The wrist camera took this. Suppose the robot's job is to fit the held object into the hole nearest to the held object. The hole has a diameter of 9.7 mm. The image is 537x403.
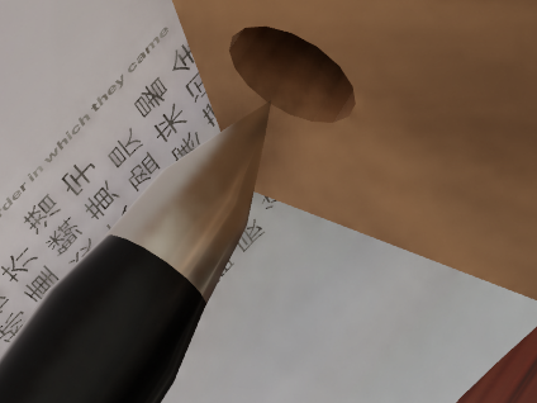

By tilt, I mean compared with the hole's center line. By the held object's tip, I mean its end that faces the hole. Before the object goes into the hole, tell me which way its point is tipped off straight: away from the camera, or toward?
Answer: Toward
